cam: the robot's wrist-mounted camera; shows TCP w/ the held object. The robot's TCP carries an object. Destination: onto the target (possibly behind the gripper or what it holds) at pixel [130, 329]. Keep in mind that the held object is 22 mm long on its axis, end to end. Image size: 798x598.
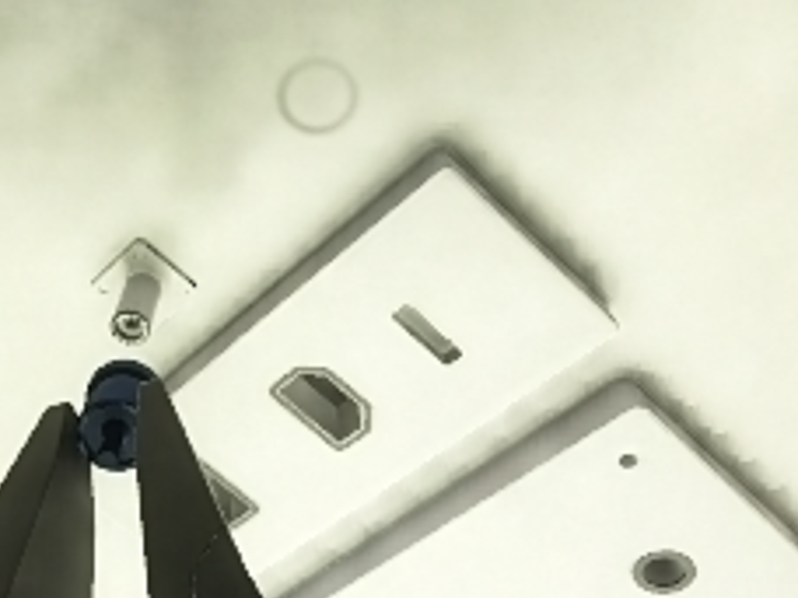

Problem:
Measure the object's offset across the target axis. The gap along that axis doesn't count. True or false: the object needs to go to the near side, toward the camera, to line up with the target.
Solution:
True
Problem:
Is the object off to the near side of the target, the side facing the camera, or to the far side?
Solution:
far
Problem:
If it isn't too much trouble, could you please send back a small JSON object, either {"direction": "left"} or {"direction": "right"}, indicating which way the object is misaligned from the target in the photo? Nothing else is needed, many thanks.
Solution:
{"direction": "right"}
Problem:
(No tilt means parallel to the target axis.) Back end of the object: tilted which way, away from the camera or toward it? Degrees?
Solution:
Toward the camera, 12°
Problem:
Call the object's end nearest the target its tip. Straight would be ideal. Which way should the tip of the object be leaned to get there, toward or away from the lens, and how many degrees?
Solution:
Toward the lens, 12°
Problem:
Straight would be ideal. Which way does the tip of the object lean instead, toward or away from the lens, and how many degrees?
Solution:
Away from the lens, 12°
